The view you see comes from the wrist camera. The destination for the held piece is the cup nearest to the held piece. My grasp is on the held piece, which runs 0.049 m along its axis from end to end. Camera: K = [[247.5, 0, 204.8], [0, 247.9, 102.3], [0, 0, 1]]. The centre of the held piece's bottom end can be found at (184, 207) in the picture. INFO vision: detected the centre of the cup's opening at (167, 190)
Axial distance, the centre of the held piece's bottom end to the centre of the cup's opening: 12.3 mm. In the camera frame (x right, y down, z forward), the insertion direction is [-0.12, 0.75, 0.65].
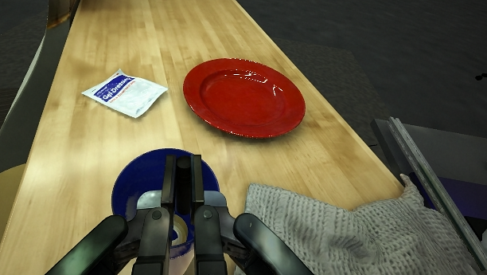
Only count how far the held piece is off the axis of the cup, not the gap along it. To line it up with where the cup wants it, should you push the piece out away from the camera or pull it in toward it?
Push out
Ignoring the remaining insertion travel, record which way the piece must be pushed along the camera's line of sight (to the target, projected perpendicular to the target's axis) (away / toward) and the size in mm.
Away, 19.8 mm
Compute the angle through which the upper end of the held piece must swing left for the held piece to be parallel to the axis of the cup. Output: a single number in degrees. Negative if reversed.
-4
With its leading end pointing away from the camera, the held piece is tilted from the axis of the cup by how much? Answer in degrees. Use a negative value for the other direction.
-8
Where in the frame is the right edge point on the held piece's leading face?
(192, 207)
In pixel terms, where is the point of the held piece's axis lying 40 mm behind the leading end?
(184, 170)
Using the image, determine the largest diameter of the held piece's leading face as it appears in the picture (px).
16 px
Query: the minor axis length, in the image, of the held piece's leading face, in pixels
15 px
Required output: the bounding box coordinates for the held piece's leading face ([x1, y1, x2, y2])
[176, 200, 192, 215]
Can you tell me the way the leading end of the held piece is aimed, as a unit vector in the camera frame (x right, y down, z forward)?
[-0.05, 0.83, 0.55]
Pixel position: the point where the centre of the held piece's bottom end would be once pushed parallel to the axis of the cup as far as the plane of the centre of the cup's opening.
(183, 215)
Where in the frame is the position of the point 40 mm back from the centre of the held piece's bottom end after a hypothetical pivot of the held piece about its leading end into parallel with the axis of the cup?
(188, 177)
